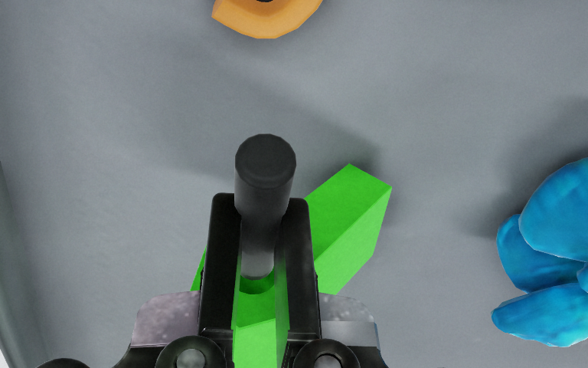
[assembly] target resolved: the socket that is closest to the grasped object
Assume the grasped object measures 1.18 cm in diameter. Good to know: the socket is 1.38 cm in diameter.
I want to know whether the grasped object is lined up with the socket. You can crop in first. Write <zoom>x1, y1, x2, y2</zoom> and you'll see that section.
<zoom>160, 120, 380, 340</zoom>
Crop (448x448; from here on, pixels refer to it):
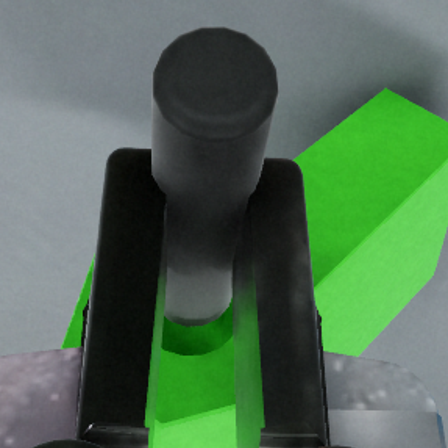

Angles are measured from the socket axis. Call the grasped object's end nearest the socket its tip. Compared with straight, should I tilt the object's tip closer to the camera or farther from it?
Closer to the camera.

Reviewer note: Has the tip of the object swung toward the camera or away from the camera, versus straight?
The tip has swung 25° away from the camera.

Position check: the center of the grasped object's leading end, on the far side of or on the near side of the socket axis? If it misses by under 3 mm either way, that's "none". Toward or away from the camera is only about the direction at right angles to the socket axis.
none

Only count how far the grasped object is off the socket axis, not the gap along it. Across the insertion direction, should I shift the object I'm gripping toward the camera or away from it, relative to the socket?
I should shift it toward the camera.
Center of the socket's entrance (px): (189, 317)
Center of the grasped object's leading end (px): (191, 290)
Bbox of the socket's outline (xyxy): [141, 281, 237, 355]
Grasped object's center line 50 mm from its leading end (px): (207, 152)
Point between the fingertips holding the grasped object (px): (201, 213)
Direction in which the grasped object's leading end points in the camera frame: [-0.10, 0.41, 0.90]
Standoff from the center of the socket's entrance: 0.33 cm
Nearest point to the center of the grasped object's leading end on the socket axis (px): (190, 301)
